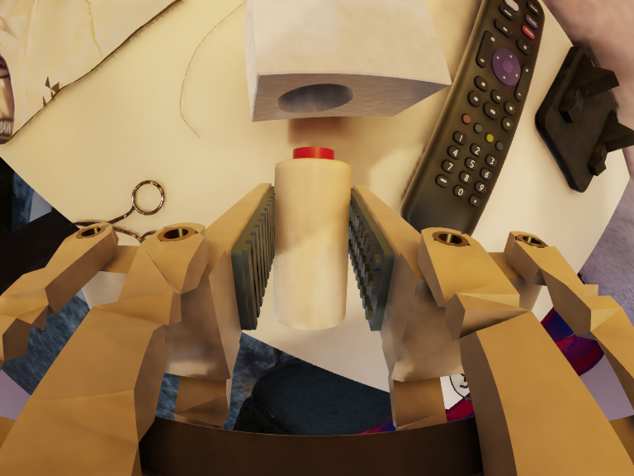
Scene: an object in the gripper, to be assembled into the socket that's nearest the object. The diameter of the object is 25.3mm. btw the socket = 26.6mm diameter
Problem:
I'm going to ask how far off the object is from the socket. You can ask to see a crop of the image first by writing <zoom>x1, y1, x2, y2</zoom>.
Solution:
<zoom>160, 40, 490, 370</zoom>
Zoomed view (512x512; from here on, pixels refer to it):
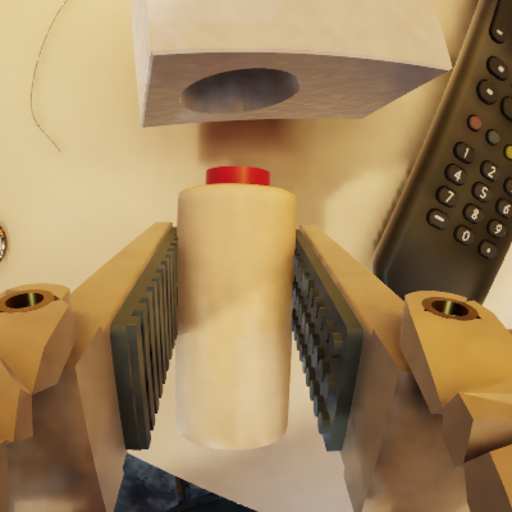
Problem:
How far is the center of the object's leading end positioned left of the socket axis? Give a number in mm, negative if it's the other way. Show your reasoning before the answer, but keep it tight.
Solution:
Leading end at (237, 173), socket at (240, 93)
Gap along the axis ≈ 17.7 mm
Pushed straight in, it lands at (227, 97)
Its miss has a component of 13.6 px left
Scale that way ≈ 4.56 px/mm
Offset = 13.6 / 4.56 = 3.0 mm
Final answer: 3.0
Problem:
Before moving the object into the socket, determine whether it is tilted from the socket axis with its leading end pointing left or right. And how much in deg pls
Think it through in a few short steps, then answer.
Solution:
Leading end at (237, 173)
50 mm back along its center line: (232, 400)
If it were straight, that would be at (267, 397)
The difference has a component of 35.5 px left
At about 4.44 px/mm, that's 35.5 / 4.44 = 8.0 mm
Its tail end leans asin(8.0 / 50) = 9° that way, so its leading end points right
Final answer: right, 9°
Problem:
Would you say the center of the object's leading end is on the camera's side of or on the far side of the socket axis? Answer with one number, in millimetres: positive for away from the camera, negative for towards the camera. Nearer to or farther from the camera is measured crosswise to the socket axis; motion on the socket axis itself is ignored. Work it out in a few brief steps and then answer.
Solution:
Leading end at (237, 173), socket at (240, 93)
Gap along the axis ≈ 17.7 mm
Pushed straight in, it lands at (227, 97)
Its miss has a component of 2.3 px away from the camera
Scale that way ≈ 1.56 px/mm
Offset = 2.3 / 1.56 = 1.5 mm
Final answer: 1.5
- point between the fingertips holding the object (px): (235, 268)
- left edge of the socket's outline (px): (180, 102)
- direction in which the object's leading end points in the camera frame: [0.03, -0.99, -0.10]
